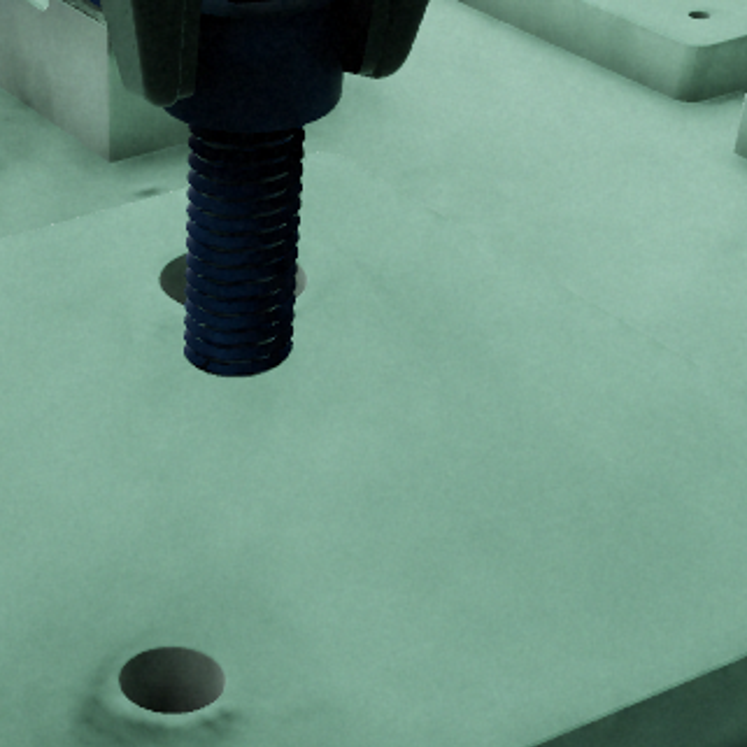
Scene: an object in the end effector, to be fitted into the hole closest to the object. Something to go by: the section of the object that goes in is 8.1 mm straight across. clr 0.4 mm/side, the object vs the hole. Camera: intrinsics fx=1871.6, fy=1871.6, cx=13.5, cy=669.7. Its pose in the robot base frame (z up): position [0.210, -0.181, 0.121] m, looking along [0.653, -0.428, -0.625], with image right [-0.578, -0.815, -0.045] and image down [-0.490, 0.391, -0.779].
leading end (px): (237, 353)
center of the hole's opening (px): (172, 678)
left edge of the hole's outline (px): (119, 677)
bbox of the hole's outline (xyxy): [120, 646, 224, 712]
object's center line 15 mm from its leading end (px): (245, 166)
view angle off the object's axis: 60 deg
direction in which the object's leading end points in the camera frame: [0.04, 0.77, 0.63]
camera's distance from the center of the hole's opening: 16.0 cm
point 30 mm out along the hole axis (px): (175, 369)
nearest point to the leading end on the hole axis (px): (175, 366)
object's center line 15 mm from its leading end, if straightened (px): (244, 165)
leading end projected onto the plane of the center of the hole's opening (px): (227, 664)
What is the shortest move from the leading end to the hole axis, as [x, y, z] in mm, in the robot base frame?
[1.5, 4.9, 0.0]
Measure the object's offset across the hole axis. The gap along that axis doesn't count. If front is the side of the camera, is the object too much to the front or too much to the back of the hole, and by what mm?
Too much to the back, 2.1 mm.
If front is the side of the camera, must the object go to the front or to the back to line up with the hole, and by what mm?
To the front, 2.1 mm.
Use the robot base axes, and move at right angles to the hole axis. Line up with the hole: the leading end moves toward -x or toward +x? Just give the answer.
+x
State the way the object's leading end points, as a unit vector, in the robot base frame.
[0.01, 0.00, -1.00]
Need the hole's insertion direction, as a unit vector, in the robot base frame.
[0.00, 0.00, -1.00]
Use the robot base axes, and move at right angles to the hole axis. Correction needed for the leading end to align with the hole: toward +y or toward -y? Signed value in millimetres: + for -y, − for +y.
-4.9
